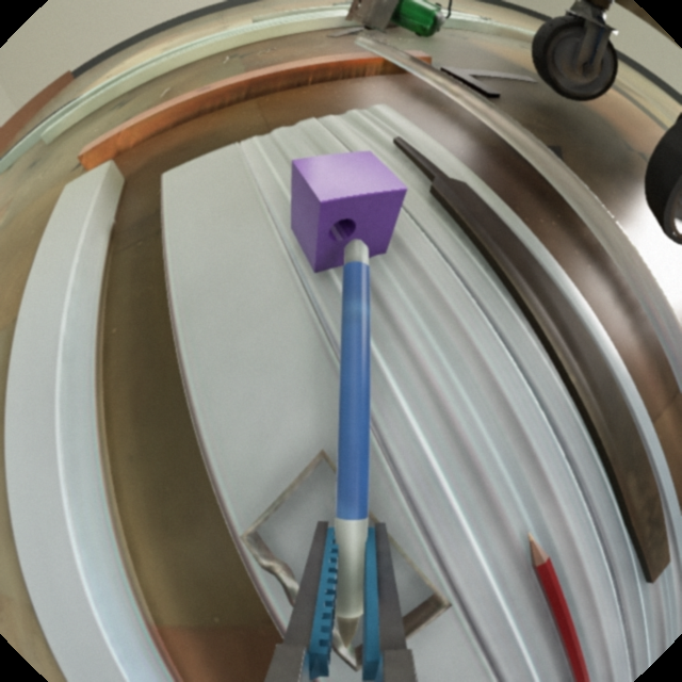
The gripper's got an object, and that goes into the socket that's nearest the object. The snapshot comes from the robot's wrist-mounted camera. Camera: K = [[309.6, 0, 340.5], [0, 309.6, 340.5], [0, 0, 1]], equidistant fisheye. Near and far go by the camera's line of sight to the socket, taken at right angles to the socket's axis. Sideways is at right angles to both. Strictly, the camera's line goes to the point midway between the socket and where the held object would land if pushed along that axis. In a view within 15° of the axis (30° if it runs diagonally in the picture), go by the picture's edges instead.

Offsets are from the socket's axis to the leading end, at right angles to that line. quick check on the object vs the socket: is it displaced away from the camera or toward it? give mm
toward the camera, 3.9 mm
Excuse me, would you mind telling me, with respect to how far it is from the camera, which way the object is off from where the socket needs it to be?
Too near the camera
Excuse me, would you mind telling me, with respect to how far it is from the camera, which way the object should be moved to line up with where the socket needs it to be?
Farther from the camera
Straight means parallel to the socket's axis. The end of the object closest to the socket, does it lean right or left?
It leans right.
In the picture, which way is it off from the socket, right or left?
right
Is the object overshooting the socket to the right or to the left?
right
